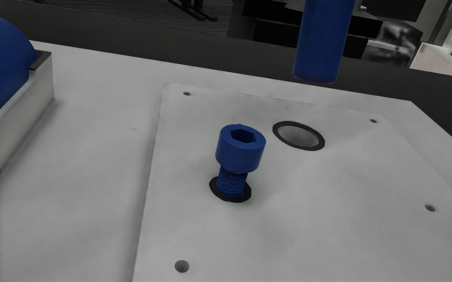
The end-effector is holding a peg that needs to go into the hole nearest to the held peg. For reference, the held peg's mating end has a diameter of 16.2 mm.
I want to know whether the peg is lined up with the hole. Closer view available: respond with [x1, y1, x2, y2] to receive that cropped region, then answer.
[210, 0, 440, 230]
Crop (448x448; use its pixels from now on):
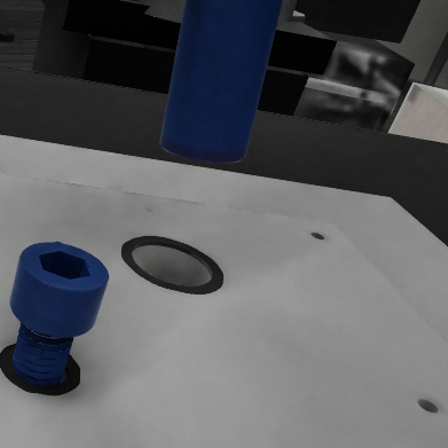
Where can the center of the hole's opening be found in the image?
(171, 262)
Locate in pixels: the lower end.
(201, 151)
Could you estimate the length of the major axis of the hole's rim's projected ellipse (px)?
84
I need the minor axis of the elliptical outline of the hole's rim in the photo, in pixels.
38
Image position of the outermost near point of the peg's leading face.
(197, 162)
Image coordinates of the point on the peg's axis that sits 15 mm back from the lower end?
(218, 70)
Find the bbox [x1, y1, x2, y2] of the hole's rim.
[132, 241, 212, 286]
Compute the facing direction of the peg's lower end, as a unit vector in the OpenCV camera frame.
[-0.10, 0.90, 0.43]
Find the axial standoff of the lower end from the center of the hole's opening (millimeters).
24.7
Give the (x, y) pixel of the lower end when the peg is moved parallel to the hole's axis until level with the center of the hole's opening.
(163, 260)
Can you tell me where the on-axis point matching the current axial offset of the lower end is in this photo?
(211, 153)
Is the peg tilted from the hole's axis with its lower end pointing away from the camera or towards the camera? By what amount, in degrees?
4° towards
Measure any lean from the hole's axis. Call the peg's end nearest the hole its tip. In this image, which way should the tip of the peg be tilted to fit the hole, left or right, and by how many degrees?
Left, 7 degrees
